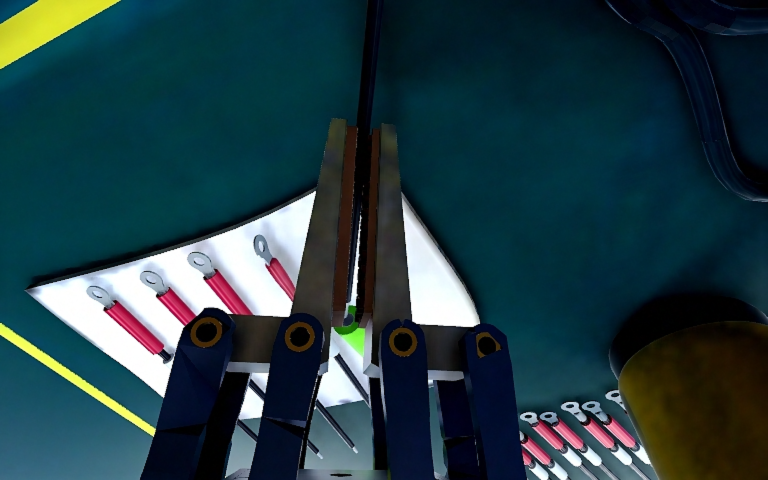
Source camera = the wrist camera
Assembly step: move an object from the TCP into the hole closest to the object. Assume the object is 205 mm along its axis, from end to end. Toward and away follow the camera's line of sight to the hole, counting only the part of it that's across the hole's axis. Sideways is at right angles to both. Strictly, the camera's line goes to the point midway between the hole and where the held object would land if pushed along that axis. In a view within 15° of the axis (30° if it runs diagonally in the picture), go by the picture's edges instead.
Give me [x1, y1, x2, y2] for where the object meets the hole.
[300, 260, 400, 360]
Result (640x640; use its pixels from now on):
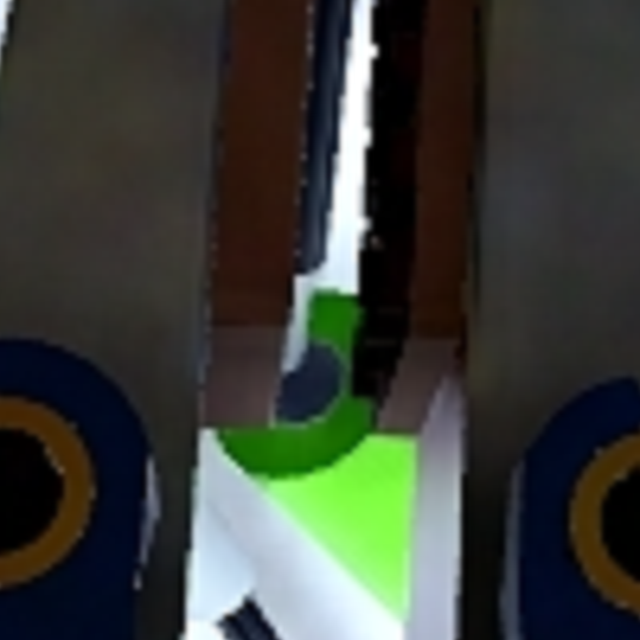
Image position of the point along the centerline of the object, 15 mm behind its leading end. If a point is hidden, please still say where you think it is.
[300, 194]
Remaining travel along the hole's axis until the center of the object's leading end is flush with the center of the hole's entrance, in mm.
3 mm
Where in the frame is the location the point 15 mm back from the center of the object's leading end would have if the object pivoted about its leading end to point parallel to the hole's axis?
[185, 251]
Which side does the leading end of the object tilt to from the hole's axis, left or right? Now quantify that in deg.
29° left
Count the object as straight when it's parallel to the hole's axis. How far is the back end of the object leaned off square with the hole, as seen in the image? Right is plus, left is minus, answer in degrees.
29°
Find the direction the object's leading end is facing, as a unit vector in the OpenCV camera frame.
[-0.13, 0.78, 0.61]
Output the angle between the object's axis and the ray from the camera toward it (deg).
41
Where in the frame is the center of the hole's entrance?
[302, 381]
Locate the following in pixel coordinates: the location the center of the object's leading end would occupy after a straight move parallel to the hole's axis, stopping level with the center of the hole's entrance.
[303, 379]
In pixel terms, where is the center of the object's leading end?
[284, 358]
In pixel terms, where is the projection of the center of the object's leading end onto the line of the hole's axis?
[282, 361]
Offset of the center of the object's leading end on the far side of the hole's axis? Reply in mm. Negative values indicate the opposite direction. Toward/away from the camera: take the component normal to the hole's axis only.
0
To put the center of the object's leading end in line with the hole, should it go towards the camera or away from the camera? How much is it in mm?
0 mm
